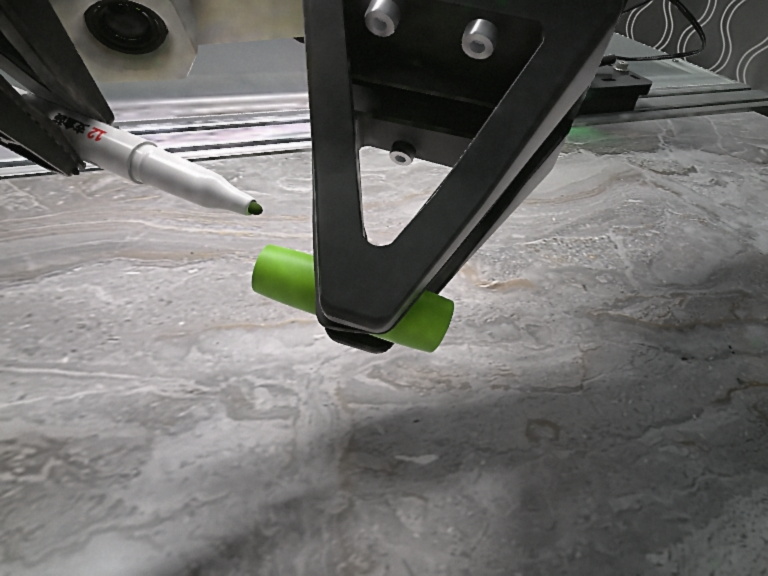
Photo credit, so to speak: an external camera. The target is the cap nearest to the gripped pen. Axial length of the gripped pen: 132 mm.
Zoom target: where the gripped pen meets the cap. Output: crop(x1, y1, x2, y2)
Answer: crop(120, 70, 370, 320)
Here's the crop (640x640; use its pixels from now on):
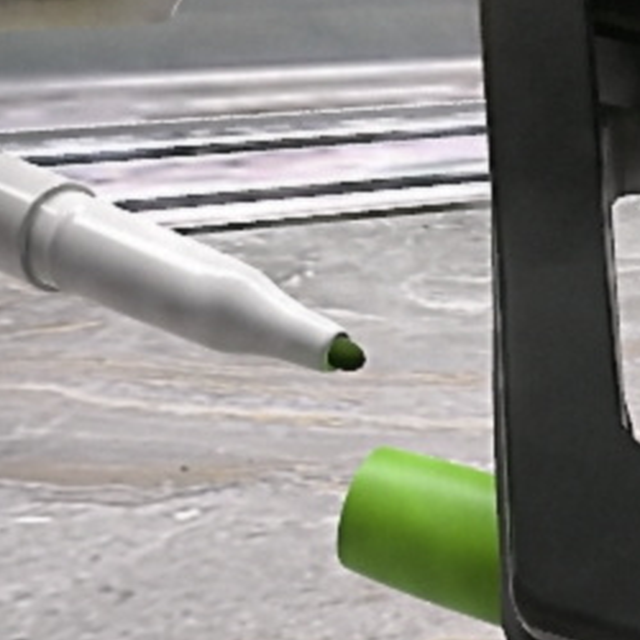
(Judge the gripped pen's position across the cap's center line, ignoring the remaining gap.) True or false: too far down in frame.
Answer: False
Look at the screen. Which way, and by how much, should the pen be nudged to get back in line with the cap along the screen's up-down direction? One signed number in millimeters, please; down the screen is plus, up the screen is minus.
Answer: +11.4 mm
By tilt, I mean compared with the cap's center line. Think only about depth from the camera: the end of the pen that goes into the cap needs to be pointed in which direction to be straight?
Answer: Away from the camera
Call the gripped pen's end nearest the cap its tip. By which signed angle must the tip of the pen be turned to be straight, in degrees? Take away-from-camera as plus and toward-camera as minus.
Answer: +9°
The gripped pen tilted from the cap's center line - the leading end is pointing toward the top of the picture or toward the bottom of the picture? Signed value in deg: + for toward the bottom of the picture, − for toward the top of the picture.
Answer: +5
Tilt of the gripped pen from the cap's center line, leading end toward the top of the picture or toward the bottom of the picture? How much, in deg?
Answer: 5° down
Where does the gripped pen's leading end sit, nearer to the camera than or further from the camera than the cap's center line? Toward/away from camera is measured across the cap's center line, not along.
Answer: nearer
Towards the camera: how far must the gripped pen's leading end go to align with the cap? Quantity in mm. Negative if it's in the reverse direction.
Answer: -4.2
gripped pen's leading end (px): [363, 363]
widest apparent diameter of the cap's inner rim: 112 px
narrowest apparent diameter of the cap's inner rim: 39 px
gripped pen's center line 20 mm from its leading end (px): [173, 283]
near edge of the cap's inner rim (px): [346, 503]
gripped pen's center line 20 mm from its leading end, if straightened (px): [145, 294]
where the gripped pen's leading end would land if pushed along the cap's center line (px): [390, 371]
